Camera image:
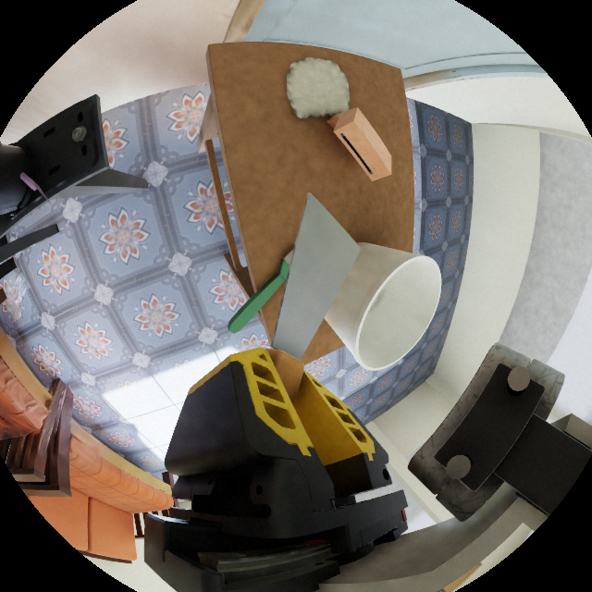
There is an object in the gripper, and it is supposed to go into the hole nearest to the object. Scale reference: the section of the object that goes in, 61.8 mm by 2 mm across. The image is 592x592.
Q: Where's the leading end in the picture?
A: (337, 222)
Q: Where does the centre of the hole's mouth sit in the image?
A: (357, 154)
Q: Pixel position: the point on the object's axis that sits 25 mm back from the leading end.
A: (327, 247)
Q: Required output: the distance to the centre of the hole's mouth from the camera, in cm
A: 31.8 cm
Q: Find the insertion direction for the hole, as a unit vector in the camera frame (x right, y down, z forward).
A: [0.28, -0.89, 0.35]
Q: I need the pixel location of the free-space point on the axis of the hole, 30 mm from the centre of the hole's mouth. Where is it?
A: (355, 166)
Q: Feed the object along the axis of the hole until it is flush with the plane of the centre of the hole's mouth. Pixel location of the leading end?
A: (359, 129)
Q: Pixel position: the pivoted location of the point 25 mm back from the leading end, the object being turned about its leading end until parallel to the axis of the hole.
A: (330, 249)
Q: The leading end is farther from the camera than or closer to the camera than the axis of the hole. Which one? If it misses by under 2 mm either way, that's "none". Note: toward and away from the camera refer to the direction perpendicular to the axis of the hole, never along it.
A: closer
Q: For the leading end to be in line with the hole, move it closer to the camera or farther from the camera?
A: farther
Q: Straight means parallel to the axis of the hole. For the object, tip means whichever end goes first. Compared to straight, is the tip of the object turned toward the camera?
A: No
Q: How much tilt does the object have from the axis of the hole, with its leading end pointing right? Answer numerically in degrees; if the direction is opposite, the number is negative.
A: 4
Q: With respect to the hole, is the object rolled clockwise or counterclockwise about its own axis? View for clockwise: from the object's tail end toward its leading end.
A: counterclockwise
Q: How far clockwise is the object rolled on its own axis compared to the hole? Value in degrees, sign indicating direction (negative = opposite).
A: -4
